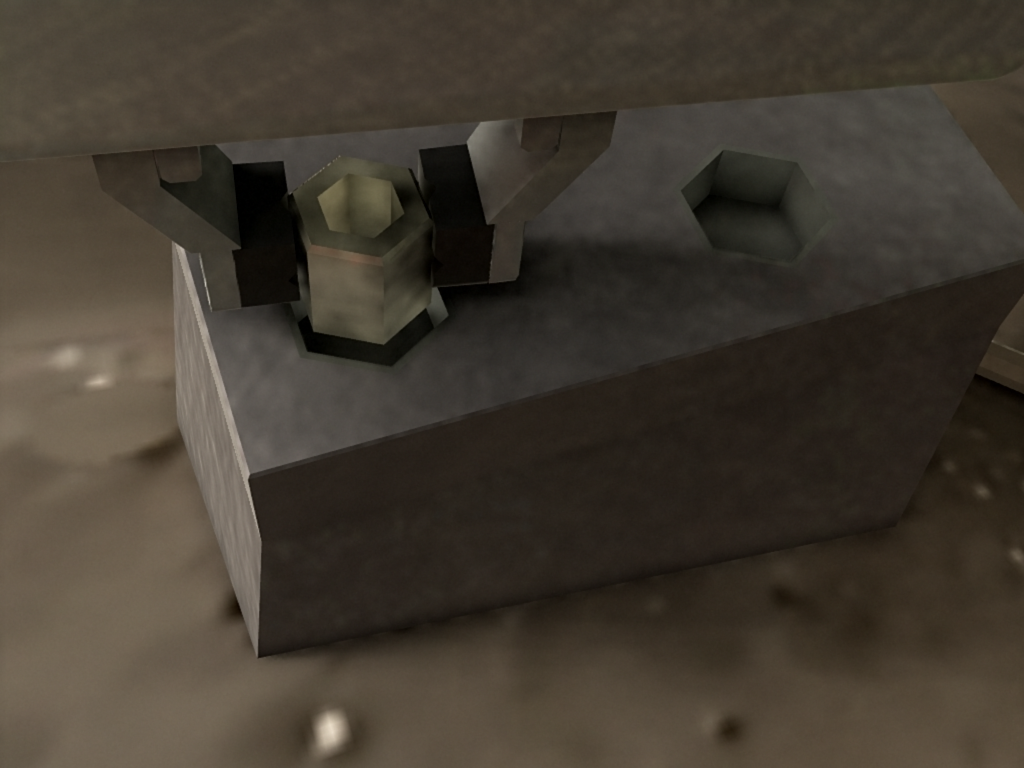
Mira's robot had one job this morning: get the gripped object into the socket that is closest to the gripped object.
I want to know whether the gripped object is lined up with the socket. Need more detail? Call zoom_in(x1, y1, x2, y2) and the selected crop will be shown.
zoom_in(210, 90, 570, 450)
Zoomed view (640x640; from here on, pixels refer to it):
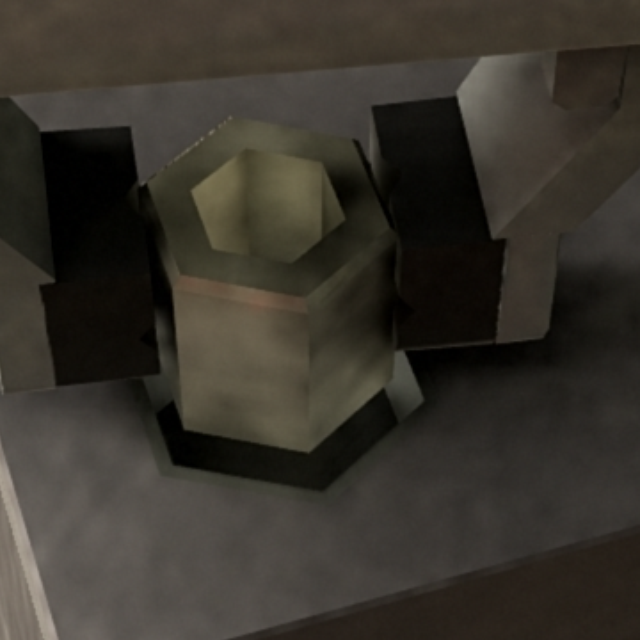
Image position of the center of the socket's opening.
(278, 374)
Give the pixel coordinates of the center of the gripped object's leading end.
(271, 355)
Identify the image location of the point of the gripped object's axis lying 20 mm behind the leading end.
(268, 219)
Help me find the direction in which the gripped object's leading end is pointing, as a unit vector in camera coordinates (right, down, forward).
[-0.09, 0.54, 0.83]
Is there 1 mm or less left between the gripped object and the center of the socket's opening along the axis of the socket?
yes
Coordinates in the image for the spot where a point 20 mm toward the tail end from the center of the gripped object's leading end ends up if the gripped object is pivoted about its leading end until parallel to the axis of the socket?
(267, 224)
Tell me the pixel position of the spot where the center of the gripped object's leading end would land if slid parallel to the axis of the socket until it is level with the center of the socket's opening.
(272, 359)
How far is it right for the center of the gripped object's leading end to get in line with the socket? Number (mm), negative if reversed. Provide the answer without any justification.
1
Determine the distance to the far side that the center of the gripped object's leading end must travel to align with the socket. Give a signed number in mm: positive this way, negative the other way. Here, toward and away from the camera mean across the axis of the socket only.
-2
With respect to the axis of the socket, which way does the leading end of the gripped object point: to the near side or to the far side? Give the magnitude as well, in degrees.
near side, 1°
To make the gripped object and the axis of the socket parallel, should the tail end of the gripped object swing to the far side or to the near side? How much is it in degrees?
near side, 1°
